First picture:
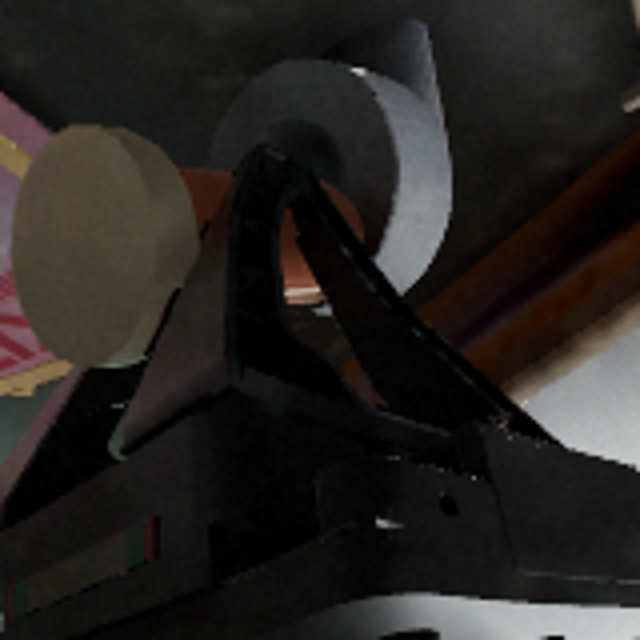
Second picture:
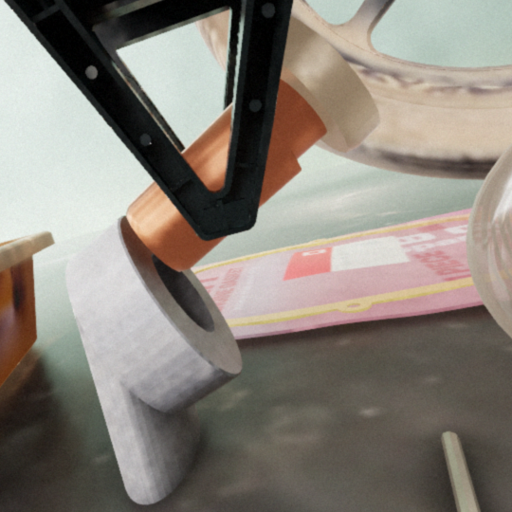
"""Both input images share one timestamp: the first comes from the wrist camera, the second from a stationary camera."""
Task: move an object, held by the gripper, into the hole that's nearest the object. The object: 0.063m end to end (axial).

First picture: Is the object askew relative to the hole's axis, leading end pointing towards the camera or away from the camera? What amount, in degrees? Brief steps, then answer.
If it were straight, the object would be seen about 41° from end-on
It's seen about 38° from end-on
Its rear end leans 41 - 38 = 3° towards the camera, so its leading end points away from the camera
So: 3° away
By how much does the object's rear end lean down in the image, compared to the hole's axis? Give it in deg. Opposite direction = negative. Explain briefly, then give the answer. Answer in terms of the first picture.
Leading end at (317, 241)
50 mm back along its center line: (131, 237)
If it were straight, that would be at (125, 217)
The difference has a component of 17.9 px down in the image
At about 5.79 px/mm, that's 17.9 / 5.79 = 3.1 mm
Its rear end leans asin(3.1 / 50) = 4° that way, so its leading end points up in the image
So: 4
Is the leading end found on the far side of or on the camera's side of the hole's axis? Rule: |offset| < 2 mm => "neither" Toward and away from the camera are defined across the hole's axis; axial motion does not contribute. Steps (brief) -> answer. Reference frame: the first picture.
The first picture: leading end at (317, 241), hole at (289, 182)
The second picture: leading end at (154, 240), hole at (183, 290)
Let g be the gap along the axis, d the offset away from the first picture's camera, and s the offset downward in the first picture
s ≈ 11.9 mm
In the first picture it looks -7.7 mm out along the axis: 0.68 g + 0.73 d - 0.03 s = -7.7
In the second picture it looks 1.9 mm out along the axis: 0.97 g + 0.21 d + 0.1 s = 1.9
Solving: g = 3.6 mm, d = -13.5 mm
So: Camera's side
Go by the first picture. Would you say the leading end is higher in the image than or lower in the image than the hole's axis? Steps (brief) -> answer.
Leading end at (317, 241), hole at (289, 182)
Gap along the axis ≈ 3.7 mm
Pushed straight in, it lands at (328, 242)
Its miss has a component of 53.5 px down in the image
Scale that way ≈ 4.49 px/mm
Offset = 53.5 / 4.49 = 11.9 mm
So: Lower
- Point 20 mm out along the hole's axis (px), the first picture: (225, 171)
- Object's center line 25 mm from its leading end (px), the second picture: (218, 181)
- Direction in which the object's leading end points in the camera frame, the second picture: [-0.70, 0.65, 0.28]
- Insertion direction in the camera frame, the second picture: [-0.75, 0.60, 0.28]
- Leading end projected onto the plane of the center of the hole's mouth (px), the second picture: (145, 248)
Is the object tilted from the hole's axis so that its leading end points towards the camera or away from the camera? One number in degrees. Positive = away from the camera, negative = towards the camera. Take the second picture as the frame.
1
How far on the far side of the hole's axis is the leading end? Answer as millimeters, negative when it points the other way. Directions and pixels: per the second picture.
-5.9
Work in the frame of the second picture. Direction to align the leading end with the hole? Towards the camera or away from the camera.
Away
